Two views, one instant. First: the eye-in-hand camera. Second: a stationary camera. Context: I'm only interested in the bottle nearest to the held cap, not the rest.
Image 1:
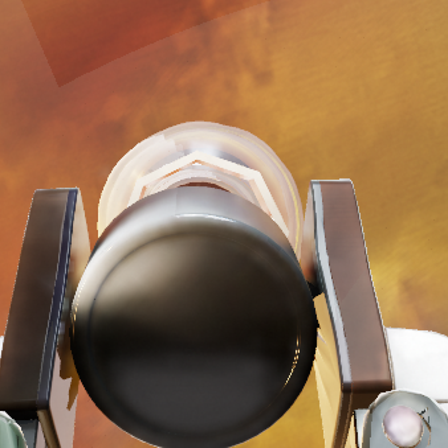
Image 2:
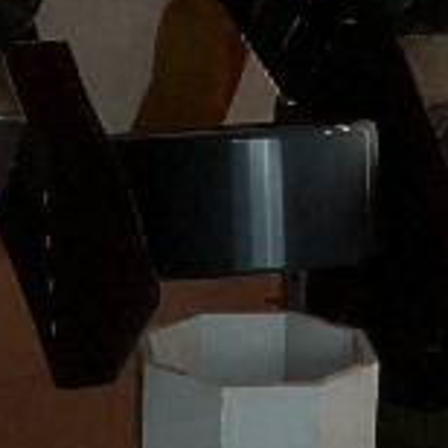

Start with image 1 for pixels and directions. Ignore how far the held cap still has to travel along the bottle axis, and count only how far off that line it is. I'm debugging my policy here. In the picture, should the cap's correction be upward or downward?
Upward

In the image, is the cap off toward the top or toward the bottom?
Bottom

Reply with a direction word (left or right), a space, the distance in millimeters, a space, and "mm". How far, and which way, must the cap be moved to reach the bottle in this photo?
right 1.3 mm

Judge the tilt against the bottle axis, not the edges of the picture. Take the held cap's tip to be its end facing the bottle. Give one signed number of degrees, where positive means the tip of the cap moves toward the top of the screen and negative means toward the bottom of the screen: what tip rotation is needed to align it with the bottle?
-15

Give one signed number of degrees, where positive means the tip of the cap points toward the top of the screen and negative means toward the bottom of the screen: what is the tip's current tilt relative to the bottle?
15
